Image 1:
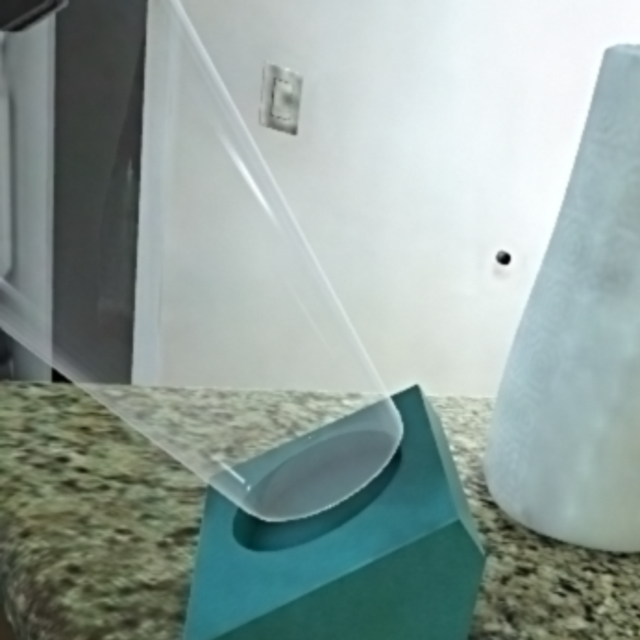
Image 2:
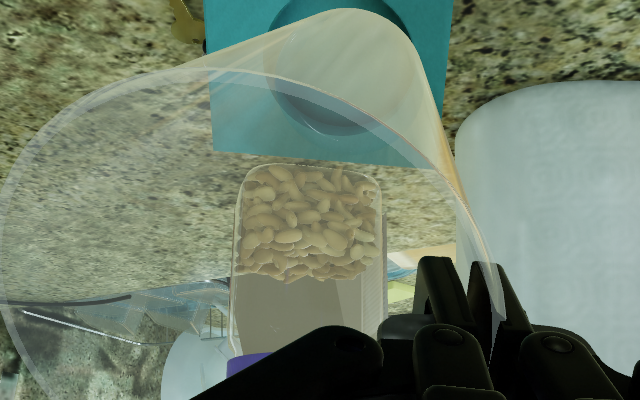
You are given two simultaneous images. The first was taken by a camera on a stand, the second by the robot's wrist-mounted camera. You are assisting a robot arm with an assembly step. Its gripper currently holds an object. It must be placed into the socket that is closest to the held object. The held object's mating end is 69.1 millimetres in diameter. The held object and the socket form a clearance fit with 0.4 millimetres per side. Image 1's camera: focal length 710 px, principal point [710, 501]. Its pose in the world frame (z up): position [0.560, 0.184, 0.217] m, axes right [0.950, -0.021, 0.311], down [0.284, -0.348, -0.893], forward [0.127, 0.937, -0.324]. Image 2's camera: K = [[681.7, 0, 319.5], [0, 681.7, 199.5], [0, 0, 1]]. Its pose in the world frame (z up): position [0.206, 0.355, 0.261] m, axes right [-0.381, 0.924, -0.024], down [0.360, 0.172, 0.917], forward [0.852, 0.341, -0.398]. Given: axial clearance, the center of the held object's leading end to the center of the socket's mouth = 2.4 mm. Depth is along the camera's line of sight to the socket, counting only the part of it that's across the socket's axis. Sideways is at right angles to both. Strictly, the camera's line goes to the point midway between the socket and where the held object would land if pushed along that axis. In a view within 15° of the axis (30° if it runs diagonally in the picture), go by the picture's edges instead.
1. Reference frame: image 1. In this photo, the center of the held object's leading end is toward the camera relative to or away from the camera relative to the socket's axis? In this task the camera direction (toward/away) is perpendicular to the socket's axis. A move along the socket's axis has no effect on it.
Away
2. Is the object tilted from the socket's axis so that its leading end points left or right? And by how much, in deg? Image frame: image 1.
Right, 1°
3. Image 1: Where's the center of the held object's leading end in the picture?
[330, 466]
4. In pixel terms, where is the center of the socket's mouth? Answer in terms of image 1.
[318, 485]
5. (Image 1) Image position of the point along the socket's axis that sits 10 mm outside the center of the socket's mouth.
[303, 467]
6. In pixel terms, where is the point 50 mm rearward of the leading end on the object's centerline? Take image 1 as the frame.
[245, 365]
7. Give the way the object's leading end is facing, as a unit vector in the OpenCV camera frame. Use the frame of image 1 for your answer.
[0.25, 0.70, 0.67]
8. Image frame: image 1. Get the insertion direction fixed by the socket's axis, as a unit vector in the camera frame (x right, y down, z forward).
[0.23, 0.70, 0.67]
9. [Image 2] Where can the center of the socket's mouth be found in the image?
[337, 64]
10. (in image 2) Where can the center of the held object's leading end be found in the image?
[349, 80]
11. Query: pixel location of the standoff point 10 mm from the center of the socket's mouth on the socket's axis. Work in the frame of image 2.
[334, 71]
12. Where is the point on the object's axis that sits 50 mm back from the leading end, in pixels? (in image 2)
[332, 118]
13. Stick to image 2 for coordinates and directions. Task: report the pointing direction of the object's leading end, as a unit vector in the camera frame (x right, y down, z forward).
[0.17, -0.44, 0.88]
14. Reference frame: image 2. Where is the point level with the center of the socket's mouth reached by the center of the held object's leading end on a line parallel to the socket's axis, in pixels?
[350, 79]
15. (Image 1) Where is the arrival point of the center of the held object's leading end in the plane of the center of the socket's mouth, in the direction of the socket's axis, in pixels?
[333, 470]
